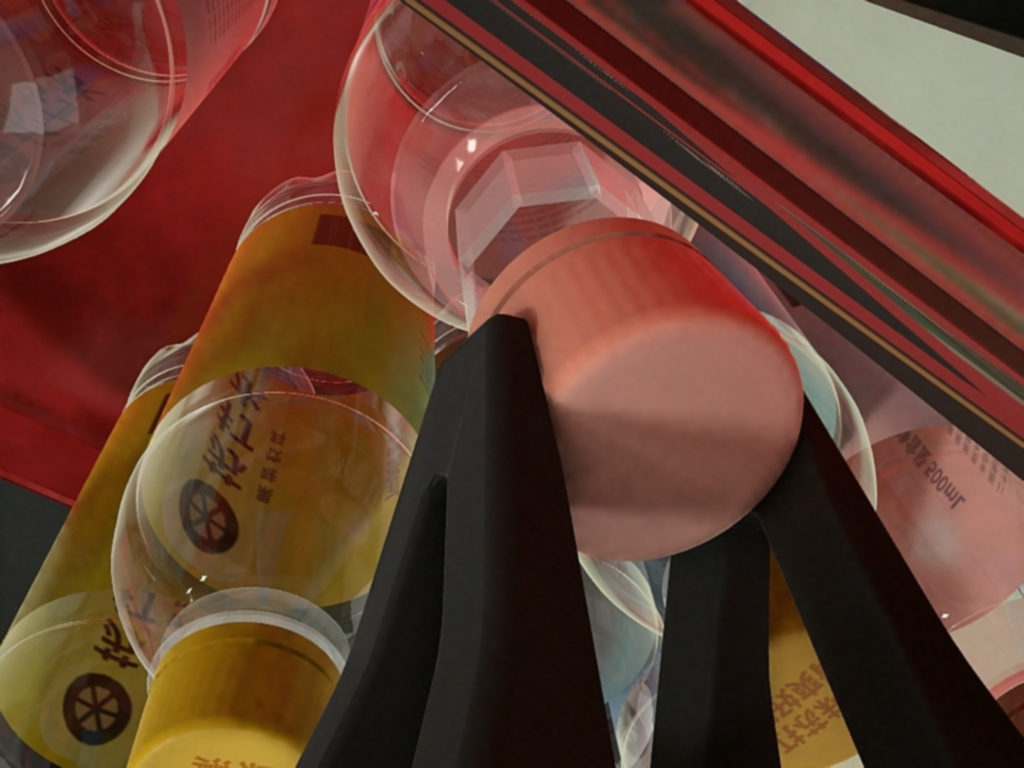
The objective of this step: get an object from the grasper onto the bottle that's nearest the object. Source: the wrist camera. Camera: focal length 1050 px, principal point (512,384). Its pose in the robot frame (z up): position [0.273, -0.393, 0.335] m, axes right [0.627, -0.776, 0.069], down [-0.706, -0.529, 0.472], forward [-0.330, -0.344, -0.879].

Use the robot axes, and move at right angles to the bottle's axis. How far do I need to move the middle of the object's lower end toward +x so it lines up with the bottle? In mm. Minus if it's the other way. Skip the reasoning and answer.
2

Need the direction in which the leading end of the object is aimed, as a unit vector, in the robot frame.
[-0.08, 0.21, -0.97]

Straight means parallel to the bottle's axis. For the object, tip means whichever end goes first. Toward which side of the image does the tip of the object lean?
Left

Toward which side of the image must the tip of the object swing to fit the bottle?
Right

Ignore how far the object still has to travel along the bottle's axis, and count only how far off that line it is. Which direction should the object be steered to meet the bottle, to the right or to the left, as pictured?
It should be steered to the left.

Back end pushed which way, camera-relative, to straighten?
Toward the camera.

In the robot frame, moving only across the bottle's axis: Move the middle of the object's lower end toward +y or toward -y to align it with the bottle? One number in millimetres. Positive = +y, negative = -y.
5

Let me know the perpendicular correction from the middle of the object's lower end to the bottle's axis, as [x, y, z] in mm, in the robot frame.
[1.7, 5.3, 0.0]

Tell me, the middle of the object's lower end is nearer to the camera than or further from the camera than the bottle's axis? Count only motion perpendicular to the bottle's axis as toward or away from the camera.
further

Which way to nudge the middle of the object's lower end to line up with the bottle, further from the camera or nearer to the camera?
nearer

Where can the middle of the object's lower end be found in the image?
(596,343)

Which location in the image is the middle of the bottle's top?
(564,287)

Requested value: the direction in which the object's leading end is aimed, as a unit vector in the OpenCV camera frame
[-0.28, -0.51, 0.81]

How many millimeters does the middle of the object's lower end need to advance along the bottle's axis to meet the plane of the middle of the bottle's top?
5 mm

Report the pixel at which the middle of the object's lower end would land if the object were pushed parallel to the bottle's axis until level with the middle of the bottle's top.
(590,324)
